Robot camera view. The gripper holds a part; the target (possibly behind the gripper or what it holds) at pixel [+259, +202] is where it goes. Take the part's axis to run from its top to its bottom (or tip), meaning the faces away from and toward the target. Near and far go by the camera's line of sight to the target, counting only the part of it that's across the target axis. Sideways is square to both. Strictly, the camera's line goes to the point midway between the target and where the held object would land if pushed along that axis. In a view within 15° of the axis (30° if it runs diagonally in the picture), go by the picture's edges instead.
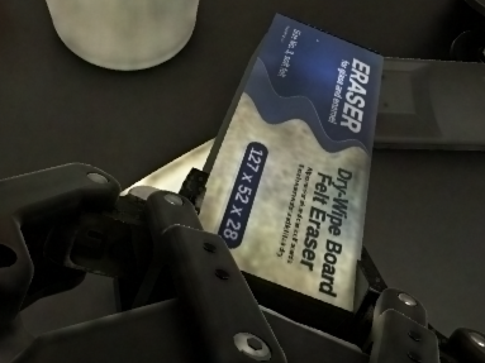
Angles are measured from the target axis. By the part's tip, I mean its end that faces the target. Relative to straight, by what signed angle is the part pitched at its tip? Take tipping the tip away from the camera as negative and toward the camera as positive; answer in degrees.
+16°

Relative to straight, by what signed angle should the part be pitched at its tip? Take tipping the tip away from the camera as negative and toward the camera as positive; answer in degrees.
-16°
